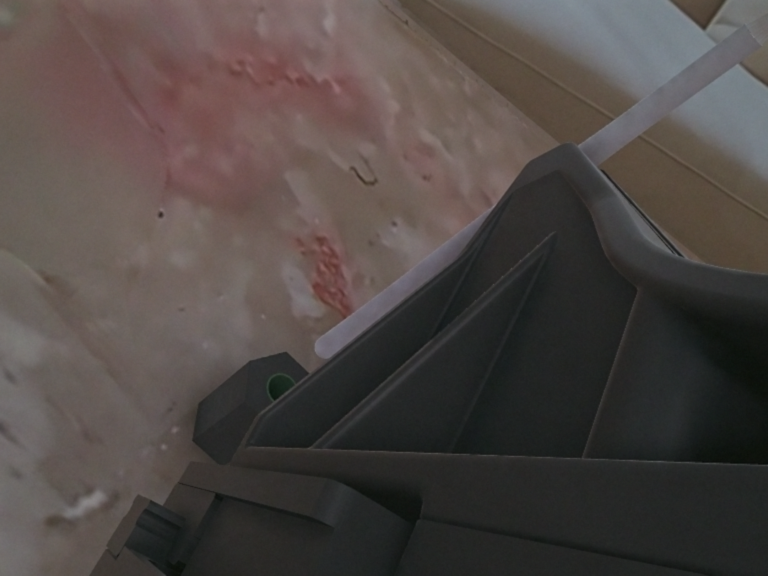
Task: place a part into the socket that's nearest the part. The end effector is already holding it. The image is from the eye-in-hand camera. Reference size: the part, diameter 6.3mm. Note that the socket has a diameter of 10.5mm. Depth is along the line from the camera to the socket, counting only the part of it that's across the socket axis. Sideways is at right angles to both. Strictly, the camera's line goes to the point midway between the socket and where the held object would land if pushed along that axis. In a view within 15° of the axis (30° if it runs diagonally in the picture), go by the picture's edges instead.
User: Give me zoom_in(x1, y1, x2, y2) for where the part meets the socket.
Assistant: zoom_in(180, 220, 440, 480)
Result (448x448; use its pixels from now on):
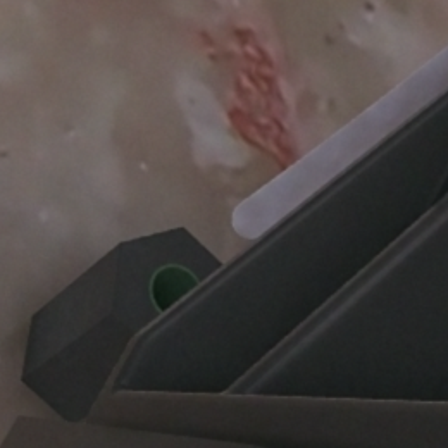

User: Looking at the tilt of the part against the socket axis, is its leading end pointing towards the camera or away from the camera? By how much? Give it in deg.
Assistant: Towards, 1 degree

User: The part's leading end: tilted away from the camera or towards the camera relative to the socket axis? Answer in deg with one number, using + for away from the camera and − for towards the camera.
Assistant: -1

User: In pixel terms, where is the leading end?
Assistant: (241, 226)

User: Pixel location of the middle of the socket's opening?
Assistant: (176, 292)

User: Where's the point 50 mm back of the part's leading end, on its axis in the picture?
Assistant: (436, 83)

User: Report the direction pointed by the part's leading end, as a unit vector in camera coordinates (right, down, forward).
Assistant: [-0.59, 0.44, 0.68]

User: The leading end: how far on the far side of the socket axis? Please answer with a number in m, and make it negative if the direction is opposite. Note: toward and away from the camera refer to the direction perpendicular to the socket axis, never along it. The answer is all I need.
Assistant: -0.011

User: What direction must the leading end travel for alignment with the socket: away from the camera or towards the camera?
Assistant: Away

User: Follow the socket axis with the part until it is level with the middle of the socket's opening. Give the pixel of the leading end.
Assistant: (128, 309)
